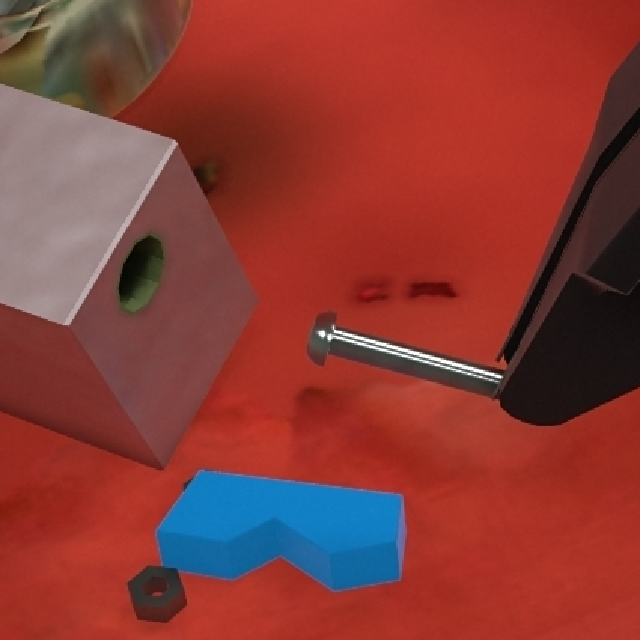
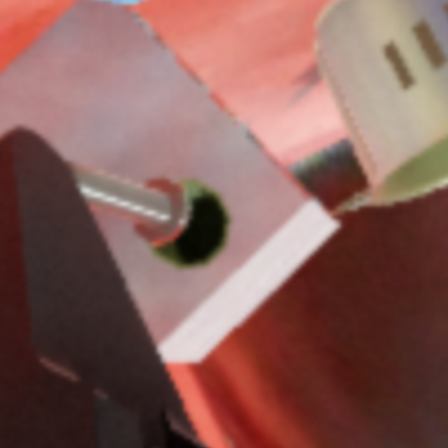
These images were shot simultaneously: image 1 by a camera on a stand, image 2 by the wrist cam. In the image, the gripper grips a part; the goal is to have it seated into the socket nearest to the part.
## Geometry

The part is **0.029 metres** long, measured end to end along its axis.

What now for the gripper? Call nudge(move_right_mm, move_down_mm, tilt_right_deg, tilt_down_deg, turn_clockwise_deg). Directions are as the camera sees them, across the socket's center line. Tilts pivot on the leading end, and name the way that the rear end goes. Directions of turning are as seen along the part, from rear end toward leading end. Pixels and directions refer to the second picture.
nudge(-2.8, -1.0, 24, 6, 0)
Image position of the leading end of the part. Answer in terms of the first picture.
(309, 334)
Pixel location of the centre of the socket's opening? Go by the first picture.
(141, 273)
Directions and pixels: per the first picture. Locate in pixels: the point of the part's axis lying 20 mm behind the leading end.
(487, 381)
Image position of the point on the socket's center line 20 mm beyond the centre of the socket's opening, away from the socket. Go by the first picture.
(293, 325)
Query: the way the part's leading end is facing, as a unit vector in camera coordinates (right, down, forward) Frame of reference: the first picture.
[-0.96, -0.26, -0.09]
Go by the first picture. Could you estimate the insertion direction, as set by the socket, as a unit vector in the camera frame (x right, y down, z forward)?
[-0.89, -0.30, 0.34]
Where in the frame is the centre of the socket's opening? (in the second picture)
(186, 223)
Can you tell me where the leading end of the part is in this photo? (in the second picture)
(171, 214)
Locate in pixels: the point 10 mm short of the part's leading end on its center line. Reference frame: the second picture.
(109, 194)
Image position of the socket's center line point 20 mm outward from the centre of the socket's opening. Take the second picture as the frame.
(150, 207)
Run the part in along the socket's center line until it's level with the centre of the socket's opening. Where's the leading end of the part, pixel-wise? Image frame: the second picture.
(212, 232)
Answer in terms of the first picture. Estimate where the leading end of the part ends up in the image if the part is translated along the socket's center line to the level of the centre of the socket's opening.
(128, 272)
